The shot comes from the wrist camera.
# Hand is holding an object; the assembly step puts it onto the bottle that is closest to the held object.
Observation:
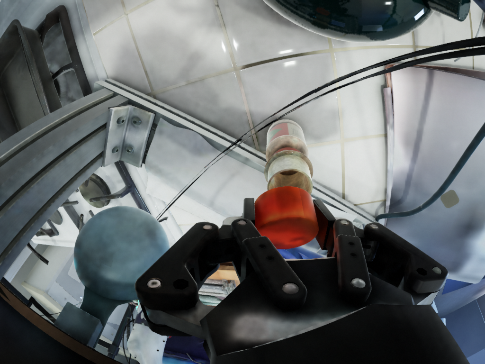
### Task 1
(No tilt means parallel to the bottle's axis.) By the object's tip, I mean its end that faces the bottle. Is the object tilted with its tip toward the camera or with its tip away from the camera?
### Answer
It's tilted 13° with its tip toward the camera.
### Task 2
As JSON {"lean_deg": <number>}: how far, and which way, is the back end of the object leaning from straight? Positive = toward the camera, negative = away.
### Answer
{"lean_deg": -13}
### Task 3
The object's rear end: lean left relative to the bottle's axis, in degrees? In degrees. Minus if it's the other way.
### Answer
-5
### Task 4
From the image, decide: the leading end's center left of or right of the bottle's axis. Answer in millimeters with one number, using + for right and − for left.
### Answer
-5.9
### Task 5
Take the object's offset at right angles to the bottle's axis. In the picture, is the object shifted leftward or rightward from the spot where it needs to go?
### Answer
It's shifted leftward.
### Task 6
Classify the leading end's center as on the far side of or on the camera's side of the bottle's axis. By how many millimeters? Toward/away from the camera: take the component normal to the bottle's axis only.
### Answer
Camera's side, 4.6 mm
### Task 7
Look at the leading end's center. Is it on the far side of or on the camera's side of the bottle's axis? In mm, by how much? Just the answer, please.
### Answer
Camera's side, 4.6 mm
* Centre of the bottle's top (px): (290, 188)
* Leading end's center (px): (283, 205)
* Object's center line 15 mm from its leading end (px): (285, 223)
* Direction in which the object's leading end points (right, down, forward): [0.01, -0.73, 0.68]
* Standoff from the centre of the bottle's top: 27.2 mm
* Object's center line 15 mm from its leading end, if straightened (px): (283, 220)
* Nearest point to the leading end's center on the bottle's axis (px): (291, 210)
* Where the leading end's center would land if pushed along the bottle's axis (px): (282, 184)
